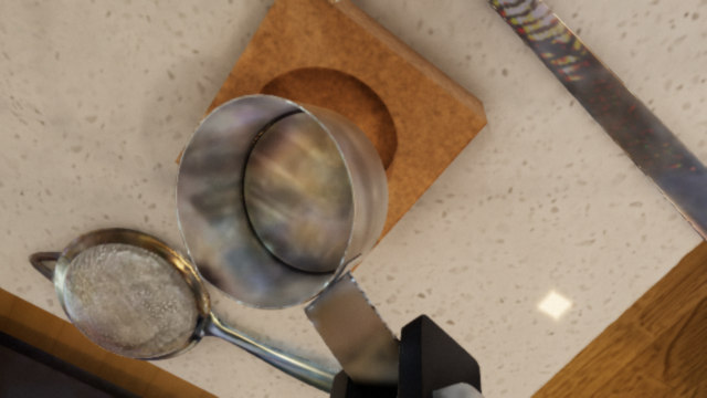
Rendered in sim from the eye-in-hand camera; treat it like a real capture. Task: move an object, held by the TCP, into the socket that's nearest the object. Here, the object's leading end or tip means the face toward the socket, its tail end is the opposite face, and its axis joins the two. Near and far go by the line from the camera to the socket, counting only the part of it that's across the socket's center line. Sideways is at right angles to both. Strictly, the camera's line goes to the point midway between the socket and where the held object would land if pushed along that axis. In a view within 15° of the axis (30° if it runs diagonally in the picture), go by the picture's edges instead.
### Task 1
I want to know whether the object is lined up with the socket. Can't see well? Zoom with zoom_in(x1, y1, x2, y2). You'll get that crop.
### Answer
zoom_in(140, 0, 470, 330)
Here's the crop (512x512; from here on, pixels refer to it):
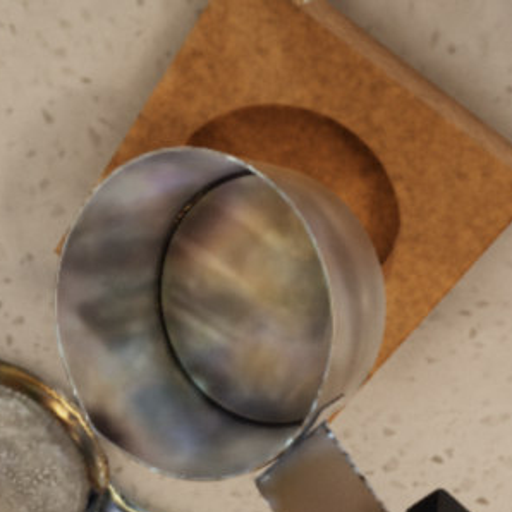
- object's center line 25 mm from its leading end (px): (191, 315)
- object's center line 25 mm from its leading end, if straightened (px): (239, 367)
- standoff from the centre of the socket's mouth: 39.2 mm
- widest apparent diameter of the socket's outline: 247 px
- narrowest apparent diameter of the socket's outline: 225 px
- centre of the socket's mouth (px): (278, 226)
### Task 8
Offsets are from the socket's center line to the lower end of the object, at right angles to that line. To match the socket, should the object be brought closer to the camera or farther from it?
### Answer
Farther
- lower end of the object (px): (265, 299)
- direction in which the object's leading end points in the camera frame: [0.43, -0.12, 0.89]
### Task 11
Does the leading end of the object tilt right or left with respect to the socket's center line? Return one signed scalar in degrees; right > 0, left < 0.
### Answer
25
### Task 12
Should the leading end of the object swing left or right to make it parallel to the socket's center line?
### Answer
left
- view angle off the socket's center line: 24°
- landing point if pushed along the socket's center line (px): (294, 222)
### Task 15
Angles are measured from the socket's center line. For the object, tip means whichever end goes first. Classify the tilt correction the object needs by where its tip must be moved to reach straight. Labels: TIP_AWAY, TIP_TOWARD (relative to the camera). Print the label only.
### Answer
TIP_TOWARD
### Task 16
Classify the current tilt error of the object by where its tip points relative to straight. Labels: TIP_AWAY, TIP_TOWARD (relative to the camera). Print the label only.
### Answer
TIP_AWAY
